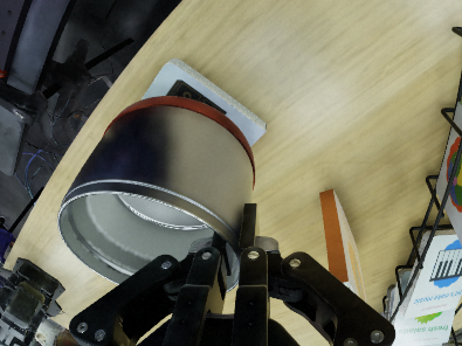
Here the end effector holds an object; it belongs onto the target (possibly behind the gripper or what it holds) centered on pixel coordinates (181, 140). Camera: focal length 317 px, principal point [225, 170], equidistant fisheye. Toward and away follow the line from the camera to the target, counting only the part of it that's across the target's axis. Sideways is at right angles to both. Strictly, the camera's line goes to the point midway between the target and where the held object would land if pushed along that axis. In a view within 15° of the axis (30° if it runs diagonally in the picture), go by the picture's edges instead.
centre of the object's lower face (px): [178, 160]
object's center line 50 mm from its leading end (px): [160, 211]
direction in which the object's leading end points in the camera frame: [0.13, -0.68, 0.72]
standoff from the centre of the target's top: 19.5 mm
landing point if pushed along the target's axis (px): [185, 146]
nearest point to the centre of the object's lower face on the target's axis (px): [175, 153]

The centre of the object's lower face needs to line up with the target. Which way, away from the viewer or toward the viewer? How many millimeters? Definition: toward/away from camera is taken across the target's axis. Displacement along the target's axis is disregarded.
toward, 4.2 mm

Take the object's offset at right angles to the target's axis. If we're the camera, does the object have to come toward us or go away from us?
toward us

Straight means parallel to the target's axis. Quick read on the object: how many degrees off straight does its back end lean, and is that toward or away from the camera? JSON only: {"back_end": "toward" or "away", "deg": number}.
{"back_end": "away", "deg": 6}

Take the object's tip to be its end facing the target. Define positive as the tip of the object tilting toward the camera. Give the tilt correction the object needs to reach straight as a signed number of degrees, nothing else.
-6

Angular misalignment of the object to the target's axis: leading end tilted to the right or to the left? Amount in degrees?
left, 3°

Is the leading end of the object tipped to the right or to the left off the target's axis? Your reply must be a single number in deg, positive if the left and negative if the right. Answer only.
3

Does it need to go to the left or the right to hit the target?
left

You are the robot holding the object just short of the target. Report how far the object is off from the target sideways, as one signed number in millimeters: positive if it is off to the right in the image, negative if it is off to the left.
+4.5 mm
